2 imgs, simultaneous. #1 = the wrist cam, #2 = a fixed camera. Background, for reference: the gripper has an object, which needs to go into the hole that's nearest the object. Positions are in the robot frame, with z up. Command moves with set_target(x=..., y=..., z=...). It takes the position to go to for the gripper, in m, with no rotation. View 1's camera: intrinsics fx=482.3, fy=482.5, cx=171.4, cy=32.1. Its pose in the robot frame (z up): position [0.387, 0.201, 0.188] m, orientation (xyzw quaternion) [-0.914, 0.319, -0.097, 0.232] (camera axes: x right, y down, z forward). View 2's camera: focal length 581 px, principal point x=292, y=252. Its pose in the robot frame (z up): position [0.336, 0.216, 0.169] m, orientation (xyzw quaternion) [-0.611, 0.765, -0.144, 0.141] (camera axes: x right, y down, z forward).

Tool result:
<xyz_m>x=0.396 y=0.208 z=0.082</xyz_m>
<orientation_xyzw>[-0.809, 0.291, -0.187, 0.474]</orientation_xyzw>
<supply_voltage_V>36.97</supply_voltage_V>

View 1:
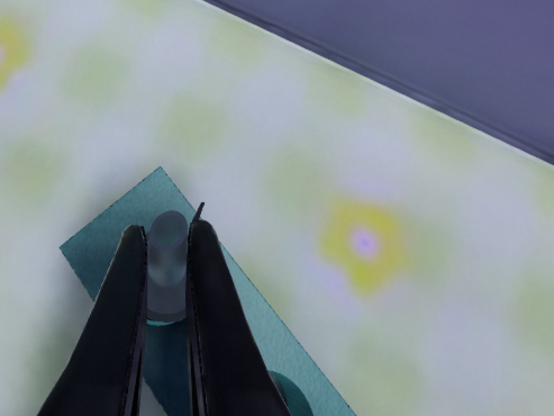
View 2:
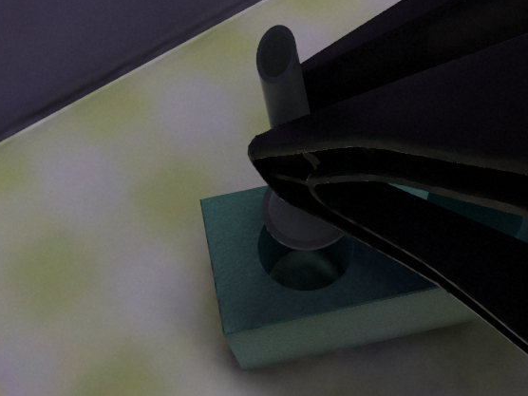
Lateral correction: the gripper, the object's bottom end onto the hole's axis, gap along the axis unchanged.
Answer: set_target(x=0.395, y=0.209, z=0.082)

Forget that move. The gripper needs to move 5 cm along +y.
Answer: set_target(x=0.396, y=0.258, z=0.082)
